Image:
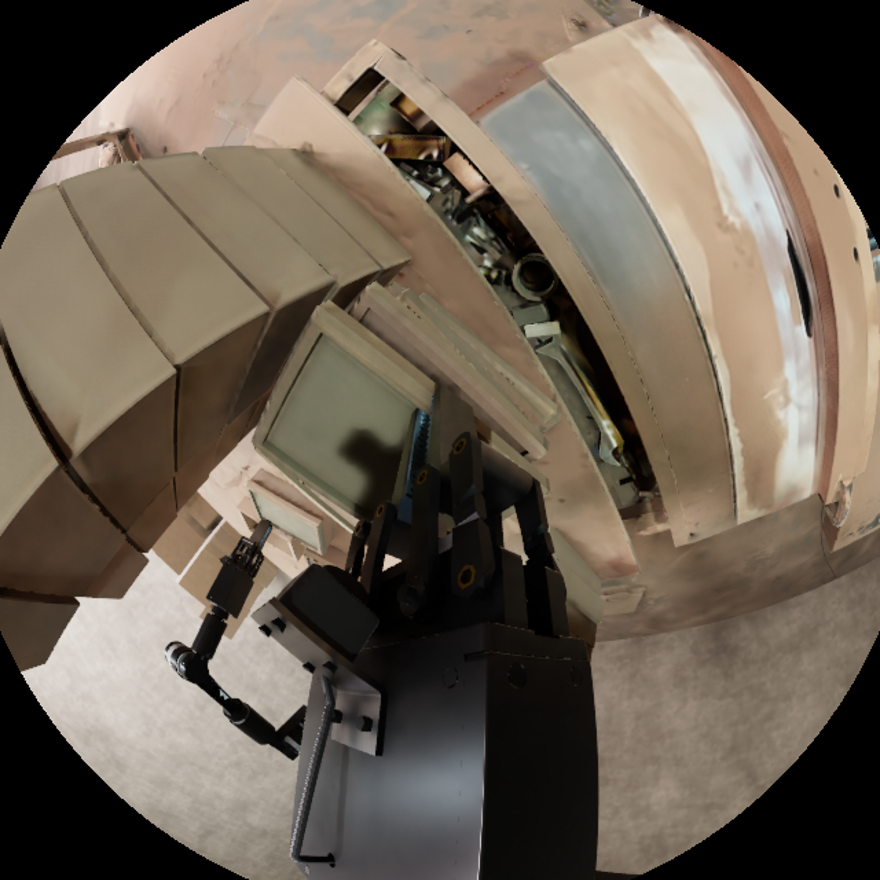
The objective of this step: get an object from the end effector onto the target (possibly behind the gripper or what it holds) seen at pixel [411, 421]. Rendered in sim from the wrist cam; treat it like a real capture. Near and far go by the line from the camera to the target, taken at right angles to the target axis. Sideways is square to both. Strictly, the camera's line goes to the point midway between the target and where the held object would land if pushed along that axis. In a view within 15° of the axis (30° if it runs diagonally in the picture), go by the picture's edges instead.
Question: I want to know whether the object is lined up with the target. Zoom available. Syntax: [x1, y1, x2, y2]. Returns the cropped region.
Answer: [180, 180, 640, 640]
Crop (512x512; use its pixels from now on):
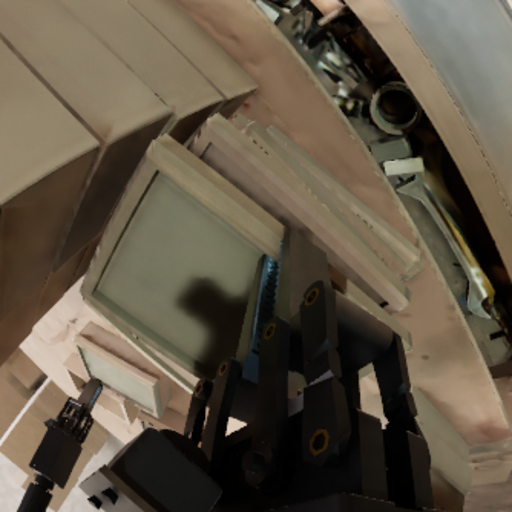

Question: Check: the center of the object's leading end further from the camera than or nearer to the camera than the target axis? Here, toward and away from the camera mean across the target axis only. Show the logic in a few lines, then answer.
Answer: Leading end at (232, 307), target at (257, 268)
Gap along the axis ≈ 46.2 mm
Pushed straight on, it lands at (261, 264)
Its miss has a component of 5.7 px nearer to the camera
Scale that way ≈ 1.03 px/mm
Offset = 5.7 / 1.03 = 5.5 mm
So: nearer

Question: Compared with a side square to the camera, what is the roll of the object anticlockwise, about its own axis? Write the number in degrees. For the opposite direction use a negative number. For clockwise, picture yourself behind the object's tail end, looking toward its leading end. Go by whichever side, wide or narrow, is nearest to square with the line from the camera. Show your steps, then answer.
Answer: Across its leading end, its midline runs from (116, 219) to (336, 380)
Square to the camera, that would run from (107, 248) to (359, 362)
So it's rolled about 16° clockwise
So: -16

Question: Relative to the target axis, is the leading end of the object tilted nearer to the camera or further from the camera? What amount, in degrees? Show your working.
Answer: Leading end at (232, 307)
10 mm back along its center line: (228, 317)
If it were straight, that would be at (225, 318)
The difference has a component of 1.3 px nearer to the camera
At about 1.01 px/mm, that's 1.3 / 1.01 = 1.3 mm
Its tail end leans asin(1.3 / 10) = 7° that way, so its leading end points further from the camera
So: further, 7°

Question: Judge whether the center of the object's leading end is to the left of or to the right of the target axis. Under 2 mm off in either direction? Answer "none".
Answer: none

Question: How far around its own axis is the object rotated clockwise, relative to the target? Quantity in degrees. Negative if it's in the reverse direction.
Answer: 0

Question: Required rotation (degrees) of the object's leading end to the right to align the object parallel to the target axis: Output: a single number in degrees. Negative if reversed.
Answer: 6

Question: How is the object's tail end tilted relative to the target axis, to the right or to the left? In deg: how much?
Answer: right, 6°

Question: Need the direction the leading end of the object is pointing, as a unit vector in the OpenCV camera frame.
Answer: [0.17, -0.60, 0.79]

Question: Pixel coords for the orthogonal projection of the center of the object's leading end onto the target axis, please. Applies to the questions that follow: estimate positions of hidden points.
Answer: (228, 311)
